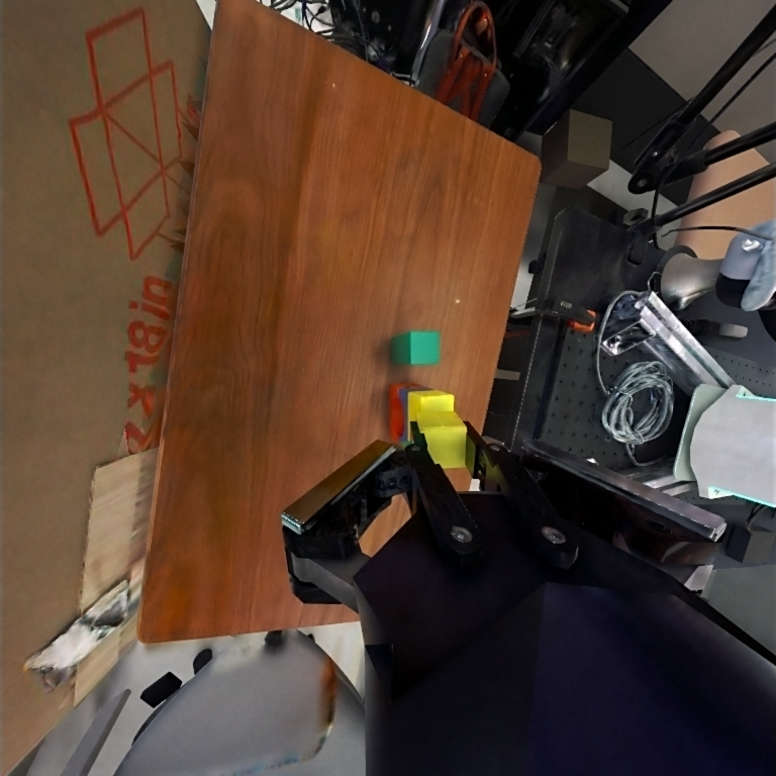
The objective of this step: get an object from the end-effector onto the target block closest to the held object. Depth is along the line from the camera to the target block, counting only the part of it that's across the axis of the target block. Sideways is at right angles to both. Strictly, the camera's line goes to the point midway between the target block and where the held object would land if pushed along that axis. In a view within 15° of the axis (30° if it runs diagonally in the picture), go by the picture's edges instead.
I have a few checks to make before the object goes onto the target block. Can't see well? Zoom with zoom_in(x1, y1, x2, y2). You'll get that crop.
zoom_in(340, 350, 500, 510)
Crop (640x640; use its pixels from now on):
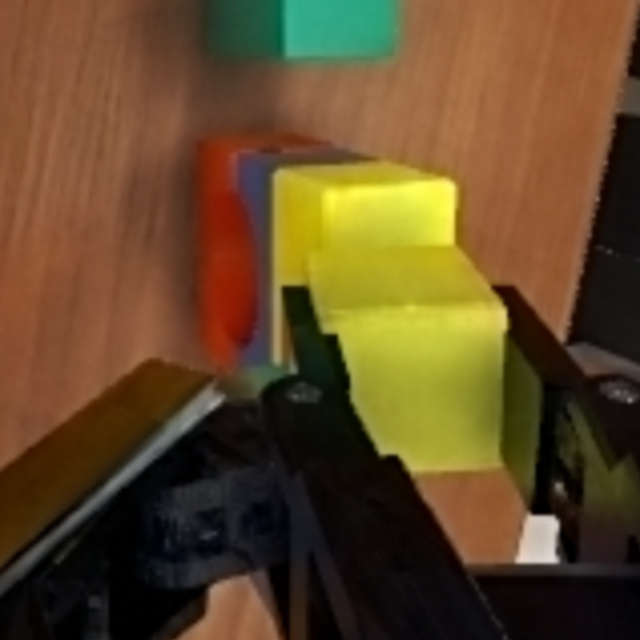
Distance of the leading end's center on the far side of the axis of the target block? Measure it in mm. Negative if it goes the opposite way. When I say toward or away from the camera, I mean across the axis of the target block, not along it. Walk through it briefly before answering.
Leading end at (382, 317), target block at (390, 334)
Gap along the axis ≈ 7.6 mm
Pushed straight on, it lands at (364, 306)
Its miss has a component of 36.6 px nearer to the camera
Scale that way ≈ 4.53 px/mm
Offset = 36.6 / 4.53 = 8.1 mm
Final answer: -8.1
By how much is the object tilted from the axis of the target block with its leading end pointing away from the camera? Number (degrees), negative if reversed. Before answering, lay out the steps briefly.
Leading end at (382, 317)
20 mm back along its center line: (404, 365)
If it were straight, that would be at (436, 352)
The difference has a component of 16.7 px nearer to the camera
At about 5.24 px/mm, that's 16.7 / 5.24 = 3.2 mm
Its tail end leans asin(3.2 / 20) = 9° that way, so its leading end points further from the camera
Final answer: 9
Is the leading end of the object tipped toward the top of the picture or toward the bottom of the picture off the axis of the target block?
up
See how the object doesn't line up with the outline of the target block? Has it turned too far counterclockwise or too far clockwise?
counterclockwise
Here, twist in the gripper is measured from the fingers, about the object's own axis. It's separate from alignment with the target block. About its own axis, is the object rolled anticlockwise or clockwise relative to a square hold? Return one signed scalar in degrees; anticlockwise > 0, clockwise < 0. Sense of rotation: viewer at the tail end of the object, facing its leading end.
3
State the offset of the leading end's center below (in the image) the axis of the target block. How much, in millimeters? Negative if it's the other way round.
-1.8
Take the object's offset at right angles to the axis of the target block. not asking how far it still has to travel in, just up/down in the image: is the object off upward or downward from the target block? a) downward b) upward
b
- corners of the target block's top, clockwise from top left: (323, 187), (459, 179), (452, 469), (321, 488)
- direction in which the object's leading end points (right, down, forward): [0.01, -0.22, 0.97]
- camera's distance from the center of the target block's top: 19.1 cm
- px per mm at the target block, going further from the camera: 4.5
